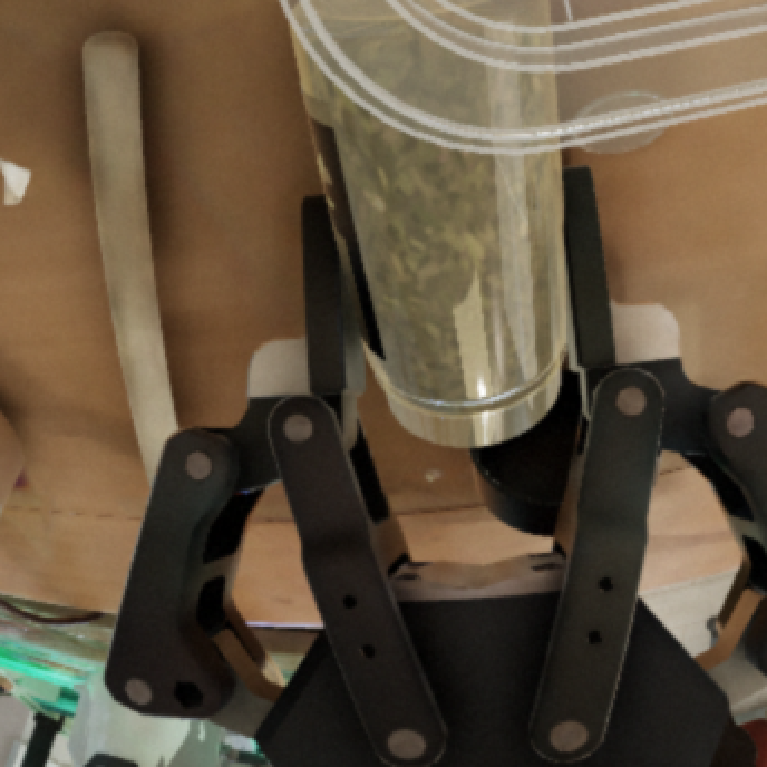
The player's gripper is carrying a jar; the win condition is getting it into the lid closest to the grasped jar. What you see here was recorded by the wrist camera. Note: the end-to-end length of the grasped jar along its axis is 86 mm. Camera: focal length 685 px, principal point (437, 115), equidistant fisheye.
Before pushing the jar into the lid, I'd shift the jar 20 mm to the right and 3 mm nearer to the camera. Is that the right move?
Not yet. Tilt the jar's back end 4° further from the camera, pivoting on its leading end. Then make that move, and push it straight in.
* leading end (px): (473, 381)
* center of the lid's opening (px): (566, 431)
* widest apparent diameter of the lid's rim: 185 px
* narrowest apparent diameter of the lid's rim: 130 px
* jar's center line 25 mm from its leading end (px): (460, 293)
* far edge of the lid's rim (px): (557, 372)
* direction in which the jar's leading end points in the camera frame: [0.13, 0.91, 0.39]
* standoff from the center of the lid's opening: 16 mm
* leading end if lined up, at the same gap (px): (565, 380)
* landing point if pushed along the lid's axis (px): (480, 431)
